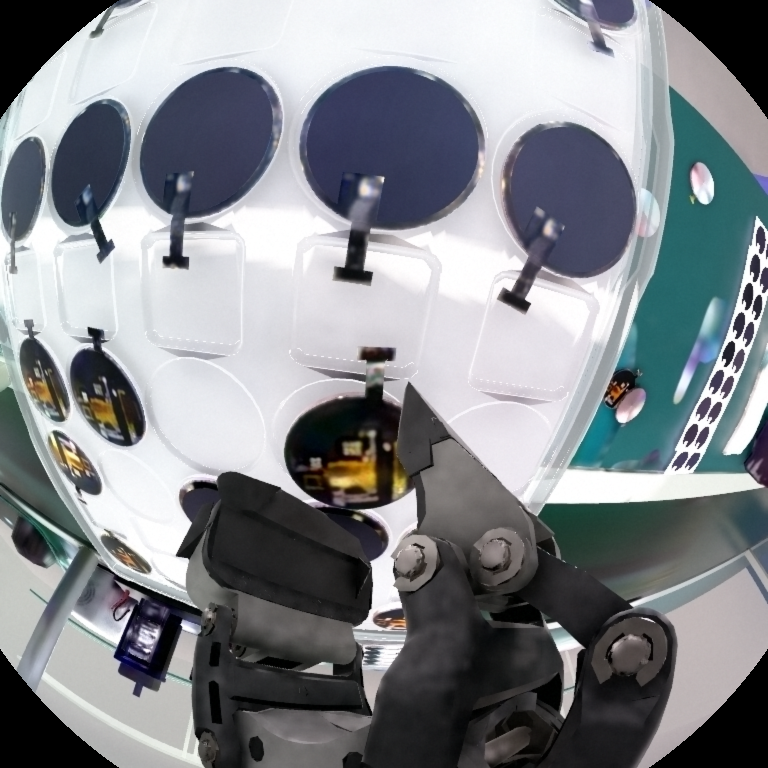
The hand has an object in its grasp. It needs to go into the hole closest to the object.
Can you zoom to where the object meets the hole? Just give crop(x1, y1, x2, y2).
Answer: crop(220, 270, 520, 570)
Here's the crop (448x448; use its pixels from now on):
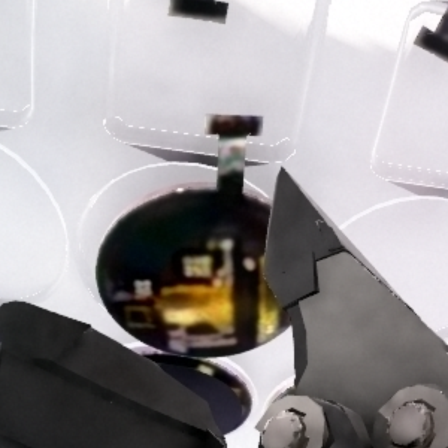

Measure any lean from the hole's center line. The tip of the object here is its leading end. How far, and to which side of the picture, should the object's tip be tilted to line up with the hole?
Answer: 4° to the right

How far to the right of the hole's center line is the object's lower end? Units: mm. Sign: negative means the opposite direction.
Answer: +4.7

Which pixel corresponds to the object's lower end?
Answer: [205, 276]

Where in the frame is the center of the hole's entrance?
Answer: [184, 266]

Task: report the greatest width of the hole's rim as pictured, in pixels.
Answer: 223

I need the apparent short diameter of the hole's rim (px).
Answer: 174

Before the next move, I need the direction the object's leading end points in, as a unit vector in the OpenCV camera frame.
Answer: [-0.07, -0.44, 0.89]

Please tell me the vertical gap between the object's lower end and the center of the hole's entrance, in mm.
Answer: 3.2

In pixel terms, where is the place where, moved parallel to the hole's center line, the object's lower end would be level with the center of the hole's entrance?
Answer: [206, 267]

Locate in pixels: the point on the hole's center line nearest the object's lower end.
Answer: [182, 275]
